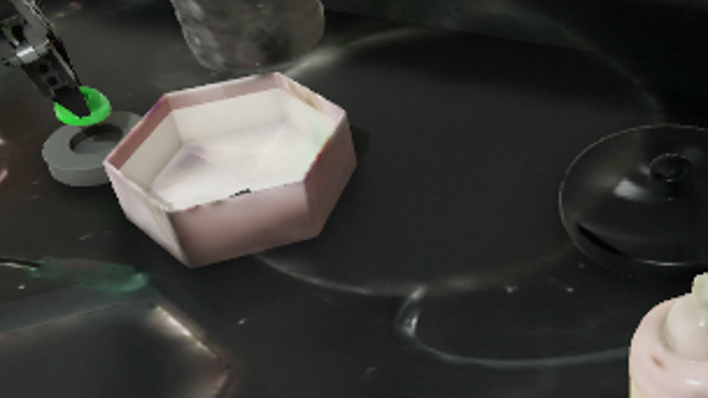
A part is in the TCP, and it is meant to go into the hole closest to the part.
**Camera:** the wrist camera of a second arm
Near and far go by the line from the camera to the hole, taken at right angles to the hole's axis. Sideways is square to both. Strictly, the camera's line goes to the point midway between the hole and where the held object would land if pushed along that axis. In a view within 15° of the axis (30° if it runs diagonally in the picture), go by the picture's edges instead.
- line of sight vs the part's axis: 56°
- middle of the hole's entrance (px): (96, 138)
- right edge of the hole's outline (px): (122, 130)
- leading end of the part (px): (83, 111)
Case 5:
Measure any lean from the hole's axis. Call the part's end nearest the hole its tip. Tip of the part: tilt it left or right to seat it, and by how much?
Right by 11°
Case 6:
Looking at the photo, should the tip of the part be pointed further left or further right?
It should be pointed further right.
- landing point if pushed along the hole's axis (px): (94, 138)
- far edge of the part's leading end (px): (78, 98)
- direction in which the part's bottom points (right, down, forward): [-0.19, 0.78, 0.59]
